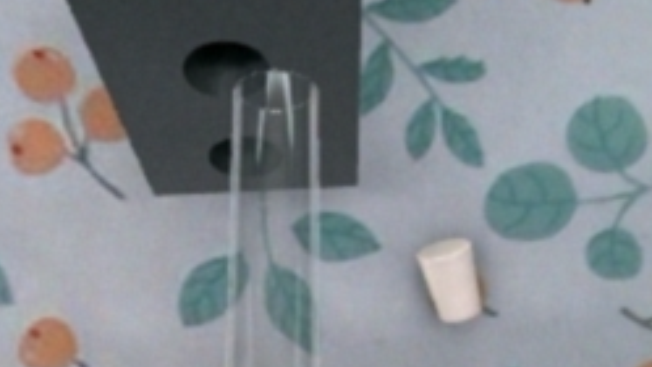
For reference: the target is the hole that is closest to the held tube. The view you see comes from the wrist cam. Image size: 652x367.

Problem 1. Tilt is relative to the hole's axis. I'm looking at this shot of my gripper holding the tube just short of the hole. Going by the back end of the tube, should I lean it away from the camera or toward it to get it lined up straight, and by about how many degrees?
Toward the camera, 9°
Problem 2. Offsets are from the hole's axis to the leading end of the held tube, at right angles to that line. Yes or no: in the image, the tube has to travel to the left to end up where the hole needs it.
Yes
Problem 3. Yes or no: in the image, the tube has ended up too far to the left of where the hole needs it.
No
